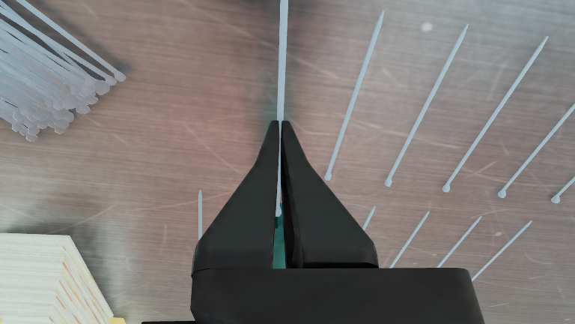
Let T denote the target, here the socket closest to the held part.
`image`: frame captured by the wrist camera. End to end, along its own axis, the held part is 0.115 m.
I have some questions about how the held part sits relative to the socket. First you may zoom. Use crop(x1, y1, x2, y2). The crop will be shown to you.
crop(230, 150, 330, 250)
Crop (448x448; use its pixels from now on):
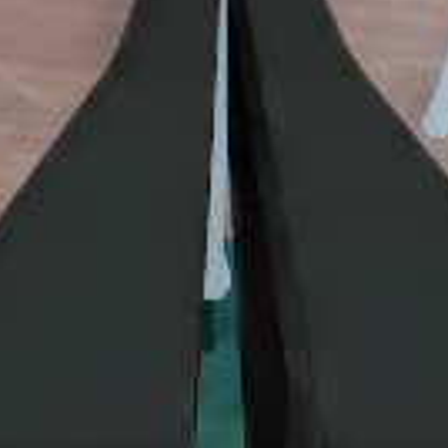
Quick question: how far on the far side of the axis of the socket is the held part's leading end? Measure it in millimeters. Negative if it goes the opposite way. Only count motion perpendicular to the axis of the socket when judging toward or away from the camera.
+1.6
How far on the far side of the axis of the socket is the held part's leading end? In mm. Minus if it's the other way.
+1.6
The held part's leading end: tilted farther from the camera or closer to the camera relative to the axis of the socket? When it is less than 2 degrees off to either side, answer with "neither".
Closer
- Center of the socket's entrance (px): (189, 319)
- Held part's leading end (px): (209, 292)
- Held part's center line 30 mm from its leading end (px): (216, 100)
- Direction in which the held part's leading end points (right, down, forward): [-0.04, 0.76, 0.65]
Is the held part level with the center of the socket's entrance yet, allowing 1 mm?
No
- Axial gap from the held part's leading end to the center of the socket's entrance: 3.1 mm
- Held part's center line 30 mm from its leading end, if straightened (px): (214, 115)
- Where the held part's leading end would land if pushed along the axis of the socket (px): (209, 308)
